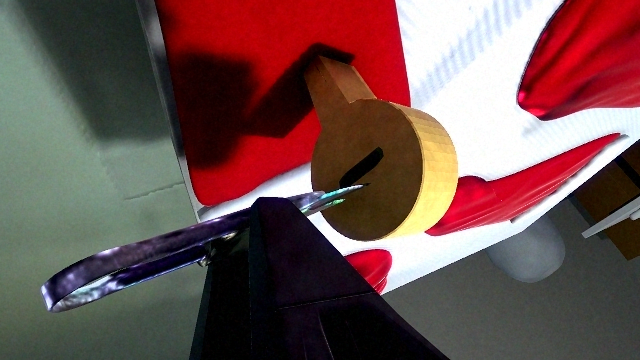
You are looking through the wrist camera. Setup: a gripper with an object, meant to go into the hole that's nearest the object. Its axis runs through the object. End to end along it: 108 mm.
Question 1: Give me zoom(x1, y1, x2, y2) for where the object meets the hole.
zoom(260, 130, 410, 280)
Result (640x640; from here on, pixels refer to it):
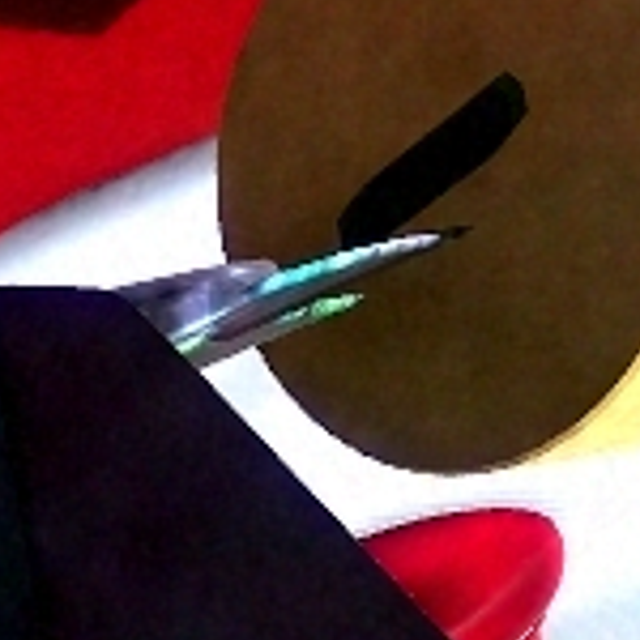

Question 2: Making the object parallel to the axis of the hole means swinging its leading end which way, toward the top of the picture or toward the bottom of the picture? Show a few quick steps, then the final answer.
Leading end at x=424, y=258
30 mm back along its center line: x=208, y=333
If it were straight, that would be at x=182, y=255
The difference has a component of 75.6 px toward the bottom of the picture
At about 13.0 px/mm, that's 75.6 / 13.0 = 5.8 mm
Its rear end leans asin(5.8 / 30) = 11° that way, so its leading end points toward the top of the picture
Final answer: down

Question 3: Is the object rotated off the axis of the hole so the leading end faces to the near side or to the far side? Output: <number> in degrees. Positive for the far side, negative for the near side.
5

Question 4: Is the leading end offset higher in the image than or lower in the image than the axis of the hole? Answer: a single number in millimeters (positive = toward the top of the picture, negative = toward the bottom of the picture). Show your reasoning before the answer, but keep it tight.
Leading end at x=424, y=258, hole at x=428, y=169
Gap along the axis ≈ 5.8 mm
Pushed straight in, it lands at x=463, y=259
Its miss has a component of 88.2 px toward the bottom of the picture
Scale that way ≈ 10.85 px/mm
Offset = 88.2 / 10.85 = 8.1 mm
Final answer: -8.1

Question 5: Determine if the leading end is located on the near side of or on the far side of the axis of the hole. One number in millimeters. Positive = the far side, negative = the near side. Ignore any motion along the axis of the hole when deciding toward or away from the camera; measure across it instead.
-4.5

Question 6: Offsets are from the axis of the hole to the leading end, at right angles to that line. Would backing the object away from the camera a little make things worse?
No
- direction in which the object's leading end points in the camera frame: [0.62, -0.17, 0.76]
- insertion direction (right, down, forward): [0.69, 0.03, 0.72]
